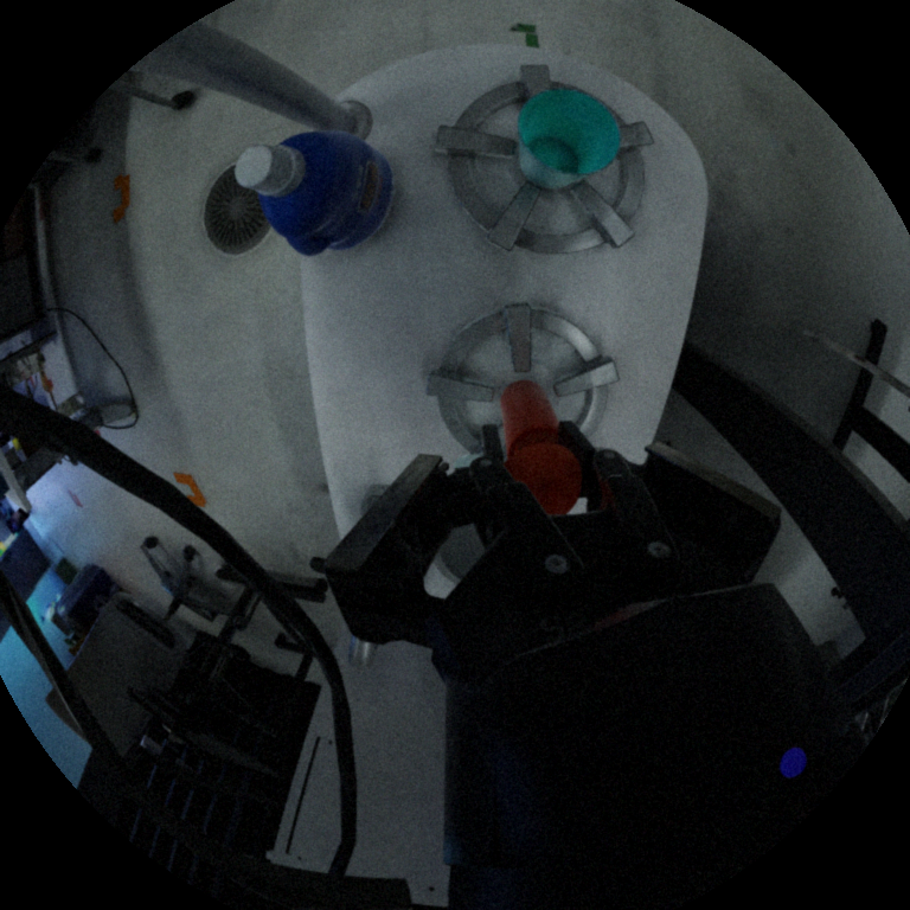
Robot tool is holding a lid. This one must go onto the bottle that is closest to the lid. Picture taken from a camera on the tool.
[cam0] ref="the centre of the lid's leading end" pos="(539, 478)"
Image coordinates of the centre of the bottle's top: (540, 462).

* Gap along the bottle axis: 33.3 mm
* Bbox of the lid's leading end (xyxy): [497, 442, 579, 509]
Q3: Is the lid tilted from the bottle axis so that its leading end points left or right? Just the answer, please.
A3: Left
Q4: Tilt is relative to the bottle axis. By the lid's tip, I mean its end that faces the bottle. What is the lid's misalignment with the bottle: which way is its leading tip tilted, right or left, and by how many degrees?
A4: Left, 6 degrees
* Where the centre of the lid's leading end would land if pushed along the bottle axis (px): (532, 438)
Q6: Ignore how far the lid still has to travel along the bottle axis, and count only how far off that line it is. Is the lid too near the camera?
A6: Yes
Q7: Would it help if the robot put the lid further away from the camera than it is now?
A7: Yes
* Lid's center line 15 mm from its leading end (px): (546, 501)
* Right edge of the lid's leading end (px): (579, 469)
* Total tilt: 6°
